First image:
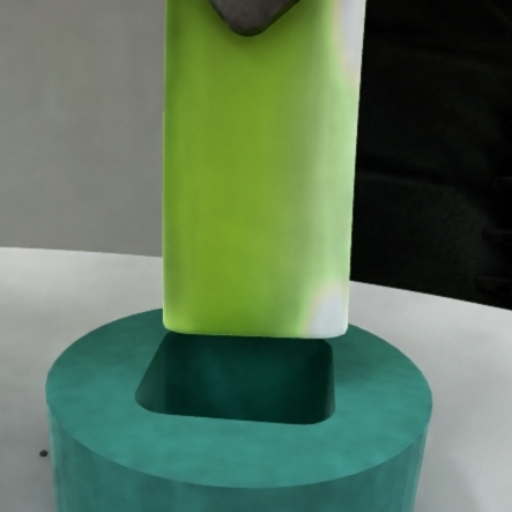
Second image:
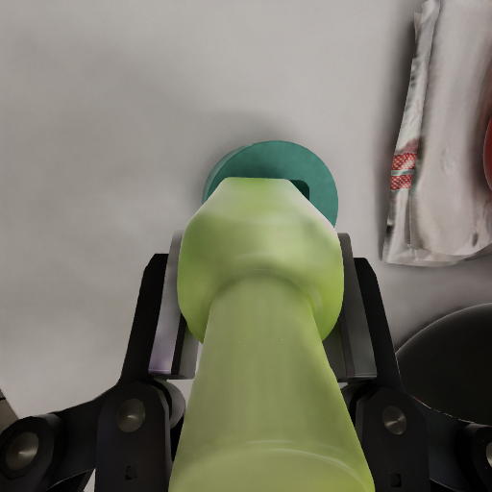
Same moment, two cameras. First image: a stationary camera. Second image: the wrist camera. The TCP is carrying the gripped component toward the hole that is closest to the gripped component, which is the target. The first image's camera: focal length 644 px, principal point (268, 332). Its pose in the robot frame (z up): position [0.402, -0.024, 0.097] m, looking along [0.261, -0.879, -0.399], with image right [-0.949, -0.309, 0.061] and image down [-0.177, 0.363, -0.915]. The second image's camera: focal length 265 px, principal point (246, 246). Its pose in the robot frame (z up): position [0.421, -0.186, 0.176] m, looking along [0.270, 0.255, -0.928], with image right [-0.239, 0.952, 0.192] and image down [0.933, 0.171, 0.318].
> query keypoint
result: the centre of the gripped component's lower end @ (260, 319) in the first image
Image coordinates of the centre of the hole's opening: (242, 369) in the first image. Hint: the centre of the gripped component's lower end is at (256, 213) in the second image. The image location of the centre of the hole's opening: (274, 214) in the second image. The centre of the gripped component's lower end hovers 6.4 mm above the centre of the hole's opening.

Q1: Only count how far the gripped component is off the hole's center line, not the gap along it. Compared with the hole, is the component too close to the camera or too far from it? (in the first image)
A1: Too far

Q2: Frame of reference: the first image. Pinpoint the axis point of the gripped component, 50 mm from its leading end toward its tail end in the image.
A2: (265, 77)

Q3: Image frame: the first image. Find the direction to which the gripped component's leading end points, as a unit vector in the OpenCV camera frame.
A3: [-0.02, 0.98, 0.20]

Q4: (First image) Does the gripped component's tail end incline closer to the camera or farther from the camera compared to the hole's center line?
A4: Farther

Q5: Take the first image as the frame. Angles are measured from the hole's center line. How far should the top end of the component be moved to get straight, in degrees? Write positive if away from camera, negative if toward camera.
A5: -12.1°

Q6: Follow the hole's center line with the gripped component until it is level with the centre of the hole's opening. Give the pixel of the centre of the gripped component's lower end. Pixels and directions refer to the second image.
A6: (253, 211)

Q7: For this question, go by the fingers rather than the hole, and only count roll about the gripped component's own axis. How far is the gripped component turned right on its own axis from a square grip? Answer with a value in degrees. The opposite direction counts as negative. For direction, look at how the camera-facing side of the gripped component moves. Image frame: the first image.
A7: -0.2

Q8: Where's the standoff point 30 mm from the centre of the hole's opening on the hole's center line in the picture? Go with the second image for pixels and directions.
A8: (294, 228)

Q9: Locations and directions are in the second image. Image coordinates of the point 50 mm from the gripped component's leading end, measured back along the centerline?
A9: (259, 251)

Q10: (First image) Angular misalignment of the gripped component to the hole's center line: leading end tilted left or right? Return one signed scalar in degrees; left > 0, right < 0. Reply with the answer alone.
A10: -2.1

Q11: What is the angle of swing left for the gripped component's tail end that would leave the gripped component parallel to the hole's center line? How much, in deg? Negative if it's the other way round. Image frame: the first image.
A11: -2.1

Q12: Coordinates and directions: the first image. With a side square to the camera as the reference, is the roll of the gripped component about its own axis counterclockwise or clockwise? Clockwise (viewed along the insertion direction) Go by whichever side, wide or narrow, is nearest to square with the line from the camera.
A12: Clockwise

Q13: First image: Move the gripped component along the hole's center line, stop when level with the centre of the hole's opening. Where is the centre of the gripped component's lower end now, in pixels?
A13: (259, 345)

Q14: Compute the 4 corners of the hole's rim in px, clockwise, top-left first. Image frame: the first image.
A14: (170, 324), (331, 337), (338, 428), (125, 410)

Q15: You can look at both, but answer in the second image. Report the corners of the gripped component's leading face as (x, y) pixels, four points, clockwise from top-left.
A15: (218, 176), (297, 178), (290, 247), (218, 245)

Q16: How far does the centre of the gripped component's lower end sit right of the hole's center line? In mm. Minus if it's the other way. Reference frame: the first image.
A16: 3.3
